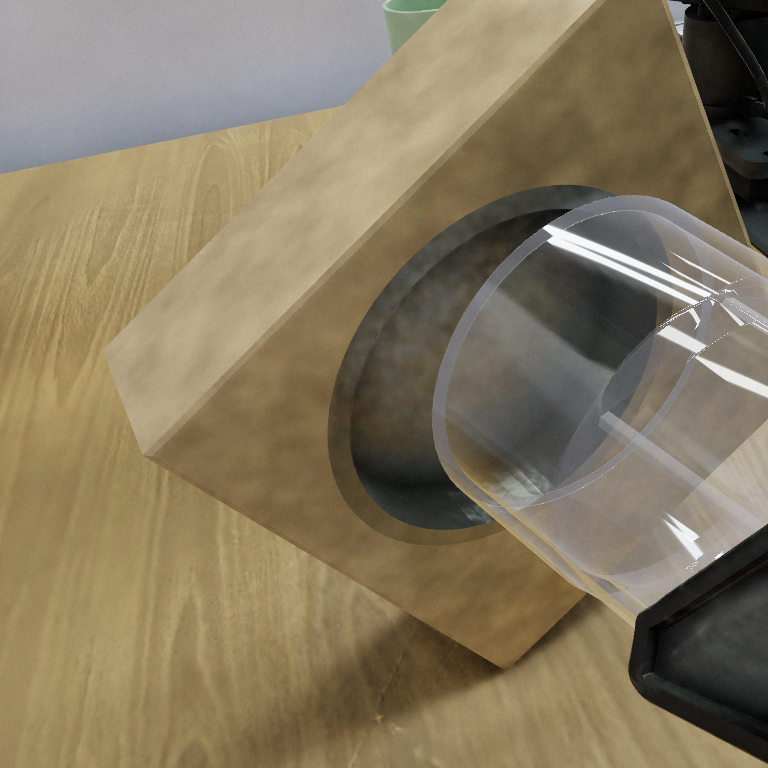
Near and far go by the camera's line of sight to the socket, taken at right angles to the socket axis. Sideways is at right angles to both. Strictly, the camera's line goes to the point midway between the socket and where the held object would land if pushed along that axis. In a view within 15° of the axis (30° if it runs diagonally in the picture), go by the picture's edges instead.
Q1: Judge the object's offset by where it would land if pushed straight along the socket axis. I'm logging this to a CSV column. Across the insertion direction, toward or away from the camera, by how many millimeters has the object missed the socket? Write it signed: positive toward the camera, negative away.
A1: -12.2
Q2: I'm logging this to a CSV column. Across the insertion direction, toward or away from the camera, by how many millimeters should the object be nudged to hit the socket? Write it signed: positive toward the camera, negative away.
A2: 12.2
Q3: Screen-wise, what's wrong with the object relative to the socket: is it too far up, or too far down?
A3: It's too far up on the screen.
